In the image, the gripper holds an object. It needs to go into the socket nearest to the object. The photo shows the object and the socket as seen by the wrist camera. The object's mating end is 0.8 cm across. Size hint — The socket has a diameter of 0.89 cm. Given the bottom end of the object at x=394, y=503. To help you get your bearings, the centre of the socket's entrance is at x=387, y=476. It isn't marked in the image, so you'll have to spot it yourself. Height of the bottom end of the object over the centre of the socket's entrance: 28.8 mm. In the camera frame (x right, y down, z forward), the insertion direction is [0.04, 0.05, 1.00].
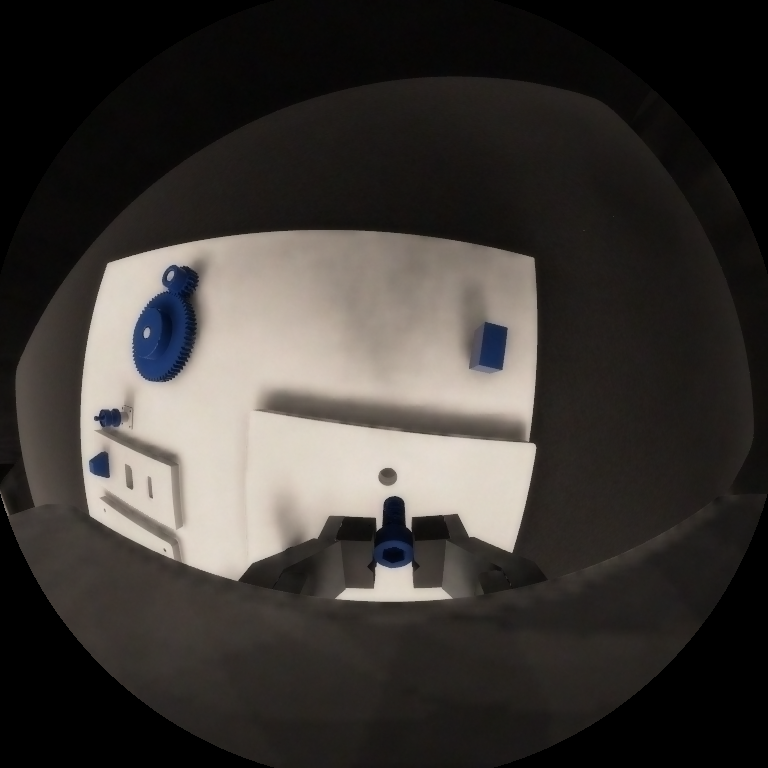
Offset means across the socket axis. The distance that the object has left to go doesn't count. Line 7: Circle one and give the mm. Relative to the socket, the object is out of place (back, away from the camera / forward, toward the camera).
Back, away from the camera, 3 mm
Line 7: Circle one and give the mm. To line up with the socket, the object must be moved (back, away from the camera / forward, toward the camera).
Forward, toward the camera, 3 mm
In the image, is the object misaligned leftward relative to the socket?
No
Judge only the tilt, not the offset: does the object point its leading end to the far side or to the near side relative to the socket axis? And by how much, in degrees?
13° to the near side
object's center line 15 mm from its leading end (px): x=394, y=528
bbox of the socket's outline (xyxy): [378, 468, 397, 485]
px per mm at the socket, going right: 2.1
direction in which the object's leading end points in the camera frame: [0.03, -0.17, 0.99]
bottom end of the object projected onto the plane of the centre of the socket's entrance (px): x=394, y=482
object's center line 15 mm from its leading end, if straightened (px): x=393, y=520
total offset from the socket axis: 4 mm
